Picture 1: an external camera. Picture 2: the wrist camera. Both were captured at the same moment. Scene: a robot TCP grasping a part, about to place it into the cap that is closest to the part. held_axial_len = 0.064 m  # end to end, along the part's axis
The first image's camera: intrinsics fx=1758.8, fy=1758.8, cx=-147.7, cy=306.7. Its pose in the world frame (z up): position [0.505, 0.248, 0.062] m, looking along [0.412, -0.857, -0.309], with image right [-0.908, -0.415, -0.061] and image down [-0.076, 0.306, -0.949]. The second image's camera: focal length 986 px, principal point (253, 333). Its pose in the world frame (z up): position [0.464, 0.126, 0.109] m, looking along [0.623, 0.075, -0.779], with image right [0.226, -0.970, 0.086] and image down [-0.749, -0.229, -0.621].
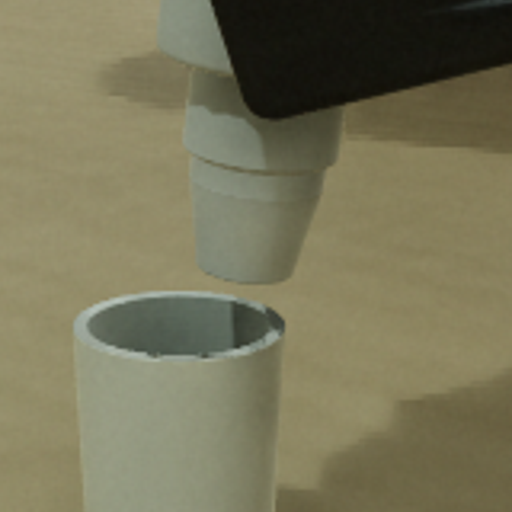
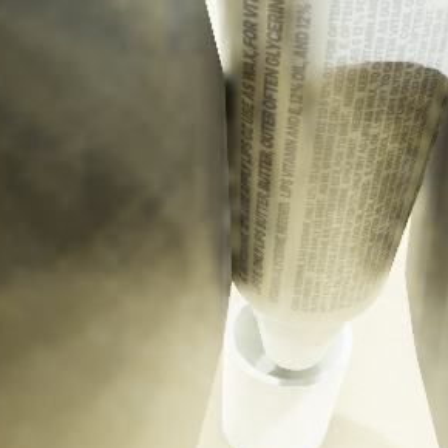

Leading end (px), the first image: (243, 274)
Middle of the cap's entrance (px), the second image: (289, 334)
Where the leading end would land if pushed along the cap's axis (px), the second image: (290, 366)
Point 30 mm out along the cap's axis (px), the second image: (326, 132)
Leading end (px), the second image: (294, 345)
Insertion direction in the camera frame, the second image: [-0.09, 0.62, 0.78]
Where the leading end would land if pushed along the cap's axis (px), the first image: (243, 324)

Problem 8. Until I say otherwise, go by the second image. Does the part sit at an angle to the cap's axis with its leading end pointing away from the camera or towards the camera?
Away
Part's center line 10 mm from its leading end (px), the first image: (261, 137)
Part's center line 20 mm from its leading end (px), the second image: (313, 233)

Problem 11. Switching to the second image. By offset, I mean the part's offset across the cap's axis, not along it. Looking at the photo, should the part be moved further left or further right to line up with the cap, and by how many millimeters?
Further left, 1 mm
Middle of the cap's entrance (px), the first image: (177, 324)

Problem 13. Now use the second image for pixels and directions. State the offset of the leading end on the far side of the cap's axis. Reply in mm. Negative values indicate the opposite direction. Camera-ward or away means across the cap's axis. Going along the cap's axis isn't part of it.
-5

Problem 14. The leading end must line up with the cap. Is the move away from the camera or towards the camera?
Away
